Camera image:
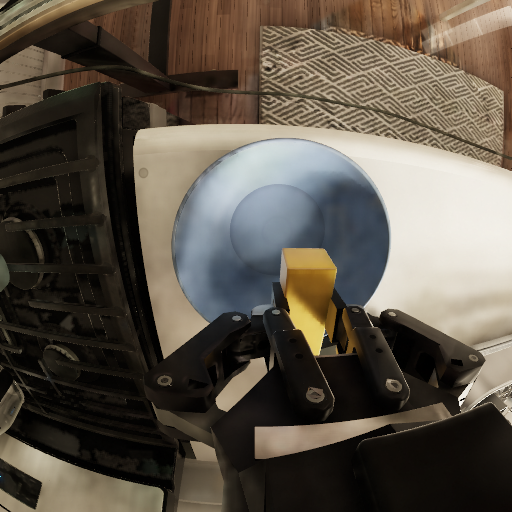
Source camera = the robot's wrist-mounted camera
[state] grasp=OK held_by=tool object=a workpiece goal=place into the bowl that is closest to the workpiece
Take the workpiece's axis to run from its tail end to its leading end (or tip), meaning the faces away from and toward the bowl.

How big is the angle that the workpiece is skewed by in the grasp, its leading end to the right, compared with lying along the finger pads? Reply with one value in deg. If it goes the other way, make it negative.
-1
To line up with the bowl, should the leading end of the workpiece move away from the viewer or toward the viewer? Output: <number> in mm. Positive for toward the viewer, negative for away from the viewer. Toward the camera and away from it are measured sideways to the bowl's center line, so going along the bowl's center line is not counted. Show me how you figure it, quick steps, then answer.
Leading end at (297, 303), bowl at (286, 258)
Gap along the axis ≈ 25.2 mm
Pushed straight in, it lands at (292, 285)
Its miss has a component of 26.8 px away from the viewer
Scale that way ≈ 1.19 px/mm
Offset = 26.8 / 1.19 = 22.5 mm
Answer: +22.5
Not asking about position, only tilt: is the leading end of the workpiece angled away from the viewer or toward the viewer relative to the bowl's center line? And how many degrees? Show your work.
If it were straight, the workpiece would be seen about 34° from end-on
It's seen about 36° from end-on
Its tail end leans 36 - 34 = 2° away from the viewer, so its leading end points toward the viewer
Answer: toward, 2°
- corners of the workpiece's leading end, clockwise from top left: (281, 247), (324, 247), (308, 345), (274, 346)
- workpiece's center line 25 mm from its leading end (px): (303, 326)
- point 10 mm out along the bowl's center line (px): (288, 264)
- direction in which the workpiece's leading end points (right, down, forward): [-0.02, -0.42, 0.91]
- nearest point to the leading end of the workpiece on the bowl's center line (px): (291, 274)
